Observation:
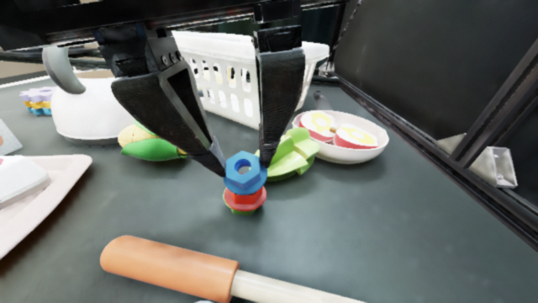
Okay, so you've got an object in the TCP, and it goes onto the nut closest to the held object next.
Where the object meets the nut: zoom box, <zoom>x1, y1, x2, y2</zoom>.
<zoom>200, 120, 300, 220</zoom>
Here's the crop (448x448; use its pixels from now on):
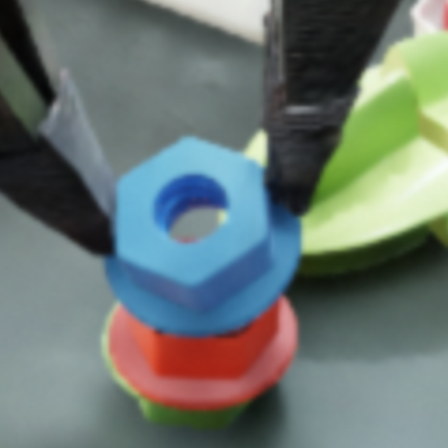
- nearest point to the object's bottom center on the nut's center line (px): [204, 252]
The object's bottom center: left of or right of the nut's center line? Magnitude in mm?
0 mm
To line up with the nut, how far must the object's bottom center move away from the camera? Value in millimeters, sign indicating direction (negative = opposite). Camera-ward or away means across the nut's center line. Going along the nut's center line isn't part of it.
-3
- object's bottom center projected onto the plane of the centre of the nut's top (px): [204, 272]
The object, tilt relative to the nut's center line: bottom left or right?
right
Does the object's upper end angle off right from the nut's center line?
no
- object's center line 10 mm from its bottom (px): [193, 216]
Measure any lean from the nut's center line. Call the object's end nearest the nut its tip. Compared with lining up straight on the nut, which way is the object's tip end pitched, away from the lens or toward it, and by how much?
Away from the lens, 23°
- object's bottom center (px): [204, 242]
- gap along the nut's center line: 7 mm
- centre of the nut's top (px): [204, 283]
